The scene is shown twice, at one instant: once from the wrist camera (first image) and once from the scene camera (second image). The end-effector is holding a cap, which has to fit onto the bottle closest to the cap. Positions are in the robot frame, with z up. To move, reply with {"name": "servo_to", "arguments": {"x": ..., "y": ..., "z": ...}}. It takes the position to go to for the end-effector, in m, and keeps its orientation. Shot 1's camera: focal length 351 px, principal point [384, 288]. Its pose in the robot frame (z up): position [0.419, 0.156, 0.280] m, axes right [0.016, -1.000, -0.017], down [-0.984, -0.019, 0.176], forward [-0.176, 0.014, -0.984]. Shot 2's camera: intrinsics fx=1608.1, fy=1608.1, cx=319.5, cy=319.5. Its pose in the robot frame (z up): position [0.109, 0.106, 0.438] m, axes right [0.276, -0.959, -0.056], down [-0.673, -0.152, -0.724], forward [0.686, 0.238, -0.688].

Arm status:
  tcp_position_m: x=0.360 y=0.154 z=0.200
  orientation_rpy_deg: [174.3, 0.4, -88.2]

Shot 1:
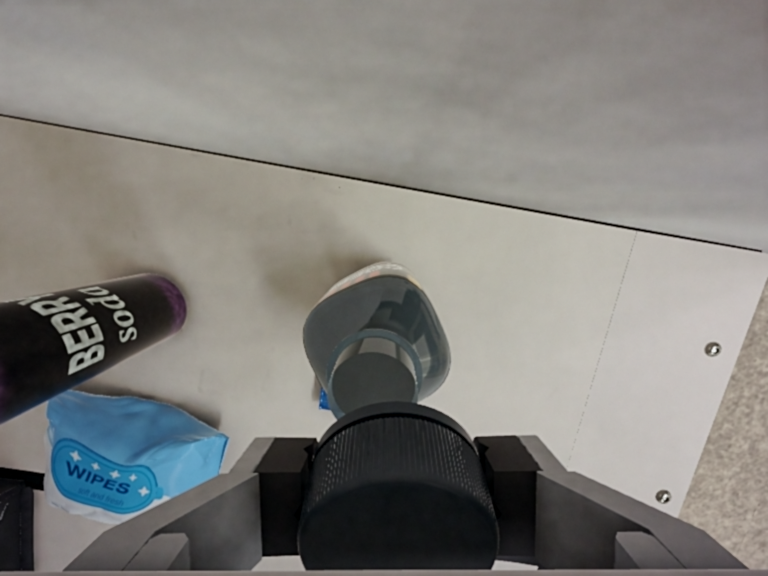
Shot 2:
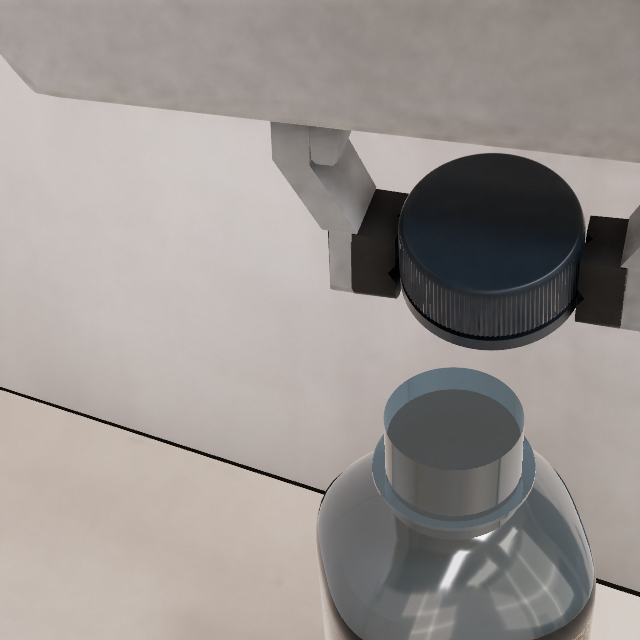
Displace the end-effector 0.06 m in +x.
{"name": "servo_to", "arguments": {"x": 0.420, "y": 0.154, "z": 0.200}}
